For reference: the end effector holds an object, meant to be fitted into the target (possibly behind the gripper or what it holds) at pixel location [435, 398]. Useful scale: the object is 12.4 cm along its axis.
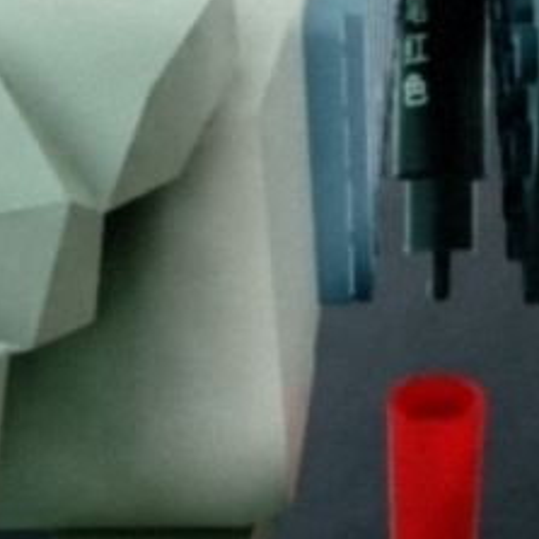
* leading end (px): (439, 302)
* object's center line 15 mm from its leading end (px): (441, 142)
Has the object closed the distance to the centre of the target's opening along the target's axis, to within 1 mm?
no
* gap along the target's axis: 13 mm
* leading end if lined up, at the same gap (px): (438, 277)
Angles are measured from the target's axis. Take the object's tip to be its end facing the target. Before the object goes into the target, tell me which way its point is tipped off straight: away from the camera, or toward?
Toward
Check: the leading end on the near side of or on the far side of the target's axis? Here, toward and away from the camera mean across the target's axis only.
near side
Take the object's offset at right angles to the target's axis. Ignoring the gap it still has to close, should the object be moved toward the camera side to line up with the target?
No
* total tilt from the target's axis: 25°
